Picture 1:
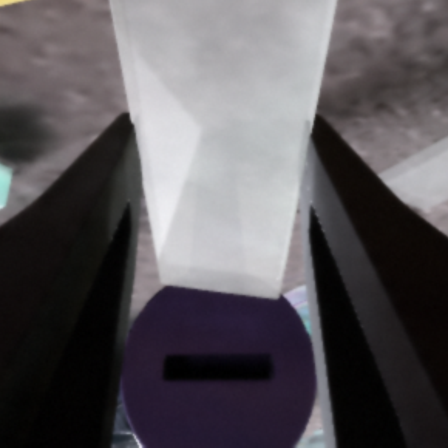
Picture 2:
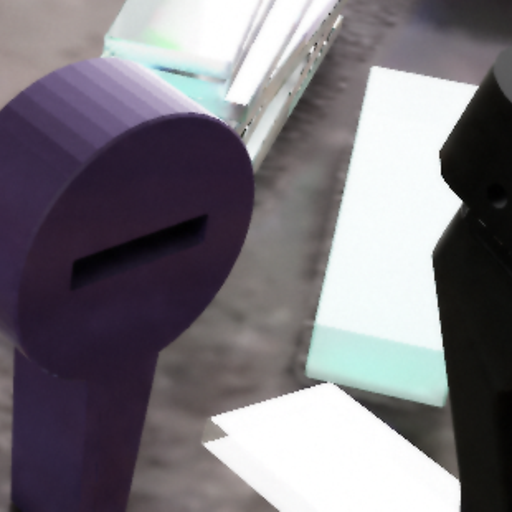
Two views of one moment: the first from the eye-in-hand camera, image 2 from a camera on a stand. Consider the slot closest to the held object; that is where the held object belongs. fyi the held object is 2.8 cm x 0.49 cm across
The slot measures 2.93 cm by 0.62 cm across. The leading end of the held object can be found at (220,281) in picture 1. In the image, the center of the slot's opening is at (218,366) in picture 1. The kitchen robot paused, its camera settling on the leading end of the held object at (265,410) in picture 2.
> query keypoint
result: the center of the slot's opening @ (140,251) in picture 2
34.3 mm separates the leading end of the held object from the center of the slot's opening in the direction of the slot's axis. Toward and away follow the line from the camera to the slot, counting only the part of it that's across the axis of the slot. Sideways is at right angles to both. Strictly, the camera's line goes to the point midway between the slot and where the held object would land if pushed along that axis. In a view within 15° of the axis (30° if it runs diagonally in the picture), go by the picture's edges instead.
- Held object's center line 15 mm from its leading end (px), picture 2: (331,464)
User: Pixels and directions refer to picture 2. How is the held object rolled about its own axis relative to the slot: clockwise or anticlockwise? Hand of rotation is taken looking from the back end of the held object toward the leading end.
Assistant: Clockwise
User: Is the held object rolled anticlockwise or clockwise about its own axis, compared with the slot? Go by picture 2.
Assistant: Clockwise
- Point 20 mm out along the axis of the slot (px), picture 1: (218,344)
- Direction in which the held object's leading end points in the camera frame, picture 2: [-0.59, -0.44, 0.67]
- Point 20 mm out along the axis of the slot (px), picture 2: (217,313)
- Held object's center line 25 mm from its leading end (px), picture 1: (220,239)
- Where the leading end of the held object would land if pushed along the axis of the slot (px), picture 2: (131,299)
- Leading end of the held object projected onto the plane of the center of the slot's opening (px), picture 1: (220,327)
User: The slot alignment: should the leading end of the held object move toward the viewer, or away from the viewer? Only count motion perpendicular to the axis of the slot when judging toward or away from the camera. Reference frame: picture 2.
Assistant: Toward
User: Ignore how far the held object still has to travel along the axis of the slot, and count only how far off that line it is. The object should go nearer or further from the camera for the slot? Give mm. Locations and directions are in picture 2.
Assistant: Nearer, 6.6 mm.
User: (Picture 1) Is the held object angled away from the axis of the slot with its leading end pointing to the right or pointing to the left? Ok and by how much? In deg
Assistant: 0 degrees
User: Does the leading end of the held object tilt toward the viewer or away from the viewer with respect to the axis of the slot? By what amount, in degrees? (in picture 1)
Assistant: 0 degrees
